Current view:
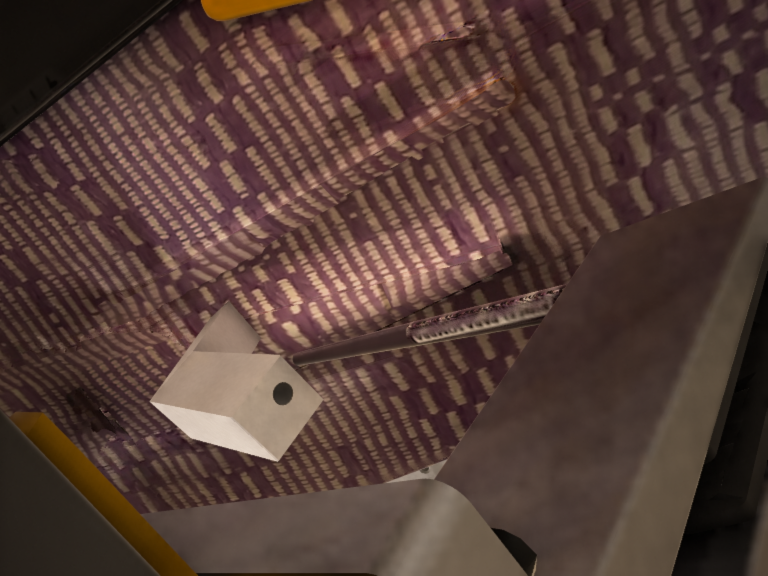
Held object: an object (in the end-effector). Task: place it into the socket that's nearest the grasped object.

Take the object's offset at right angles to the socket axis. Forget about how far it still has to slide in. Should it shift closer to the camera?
Yes
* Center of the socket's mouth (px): (283, 393)
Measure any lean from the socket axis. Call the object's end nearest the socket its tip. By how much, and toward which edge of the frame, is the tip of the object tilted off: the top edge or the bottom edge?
7° toward the bottom edge
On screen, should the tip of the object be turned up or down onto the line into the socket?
up
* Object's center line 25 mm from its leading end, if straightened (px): (348, 362)
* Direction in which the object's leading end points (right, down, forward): [-0.57, 0.18, 0.80]
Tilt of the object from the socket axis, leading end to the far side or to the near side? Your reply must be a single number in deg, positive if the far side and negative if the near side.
2
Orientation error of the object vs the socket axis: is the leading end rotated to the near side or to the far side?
Far side
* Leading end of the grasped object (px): (295, 359)
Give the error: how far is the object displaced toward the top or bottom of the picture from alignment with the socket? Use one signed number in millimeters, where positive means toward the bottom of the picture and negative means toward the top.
-9.1 mm
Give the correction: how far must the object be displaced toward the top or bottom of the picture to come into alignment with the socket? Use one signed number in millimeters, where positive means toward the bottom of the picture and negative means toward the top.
+9.1 mm
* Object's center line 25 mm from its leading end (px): (346, 348)
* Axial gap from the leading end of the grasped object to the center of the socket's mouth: 1.1 mm
